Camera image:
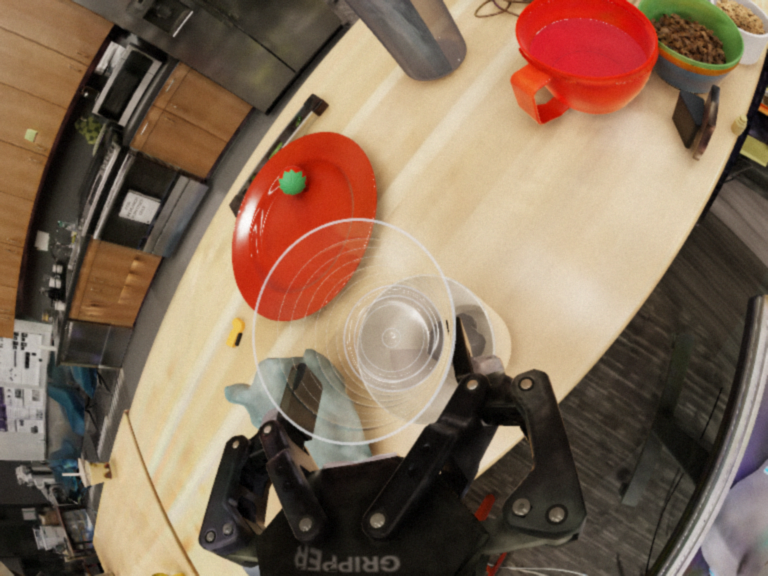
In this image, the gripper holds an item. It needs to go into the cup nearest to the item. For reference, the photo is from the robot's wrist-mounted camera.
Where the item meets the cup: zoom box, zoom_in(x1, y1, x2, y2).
zoom_in(220, 220, 520, 520)
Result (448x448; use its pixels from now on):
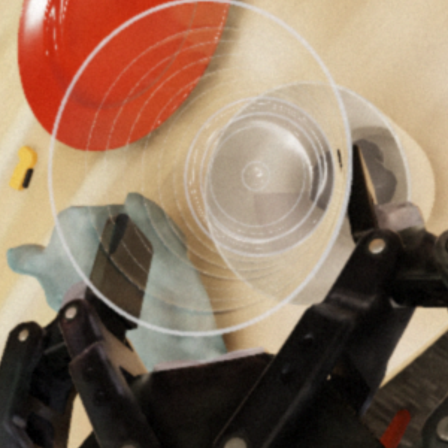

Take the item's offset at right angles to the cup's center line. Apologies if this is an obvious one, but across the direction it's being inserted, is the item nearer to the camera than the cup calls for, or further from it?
further

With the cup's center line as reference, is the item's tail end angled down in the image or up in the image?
up

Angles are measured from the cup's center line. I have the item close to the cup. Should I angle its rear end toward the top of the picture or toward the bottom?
Bottom

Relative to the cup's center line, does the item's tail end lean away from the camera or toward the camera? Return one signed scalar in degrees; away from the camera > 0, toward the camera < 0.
-8

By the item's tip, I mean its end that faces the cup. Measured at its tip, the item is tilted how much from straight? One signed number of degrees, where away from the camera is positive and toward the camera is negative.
+8°

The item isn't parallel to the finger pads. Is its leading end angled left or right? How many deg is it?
right, 3 deg

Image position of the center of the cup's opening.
(298, 192)

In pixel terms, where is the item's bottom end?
(258, 177)

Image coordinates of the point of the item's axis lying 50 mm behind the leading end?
(202, 166)

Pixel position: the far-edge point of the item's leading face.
(190, 175)

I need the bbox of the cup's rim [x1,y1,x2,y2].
[207, 84, 407, 301]

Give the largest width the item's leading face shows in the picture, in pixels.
153 px

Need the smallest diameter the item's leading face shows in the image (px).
143 px

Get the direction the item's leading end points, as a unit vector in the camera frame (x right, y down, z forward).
[0.37, 0.19, 0.91]

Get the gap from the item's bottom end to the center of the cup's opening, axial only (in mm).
24.8 mm

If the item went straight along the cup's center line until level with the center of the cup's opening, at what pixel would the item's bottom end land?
(286, 178)
